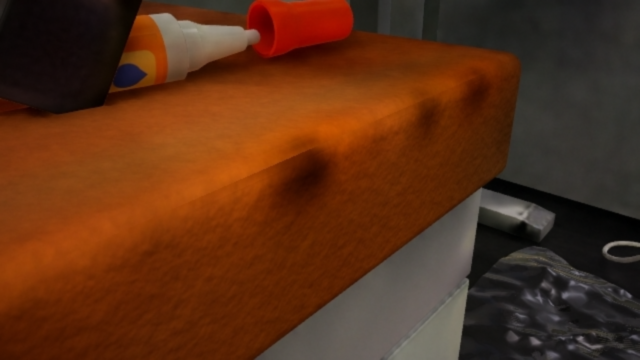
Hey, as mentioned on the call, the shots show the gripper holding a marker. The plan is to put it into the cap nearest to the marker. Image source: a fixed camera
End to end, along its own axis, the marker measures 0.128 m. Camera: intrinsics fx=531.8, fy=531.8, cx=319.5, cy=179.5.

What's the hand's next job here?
It's lined up and straight, so slide it straight in.
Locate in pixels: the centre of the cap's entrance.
[261, 29]
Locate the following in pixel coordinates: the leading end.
[258, 36]
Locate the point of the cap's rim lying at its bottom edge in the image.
[265, 54]
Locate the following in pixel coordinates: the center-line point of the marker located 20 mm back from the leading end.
[188, 46]
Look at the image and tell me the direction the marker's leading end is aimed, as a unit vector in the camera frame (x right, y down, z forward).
[0.78, -0.27, 0.56]
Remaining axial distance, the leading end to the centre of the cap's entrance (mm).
1 mm
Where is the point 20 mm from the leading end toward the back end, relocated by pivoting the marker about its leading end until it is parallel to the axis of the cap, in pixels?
[188, 46]
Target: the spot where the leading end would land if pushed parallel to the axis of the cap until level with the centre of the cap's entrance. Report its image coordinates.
[261, 35]
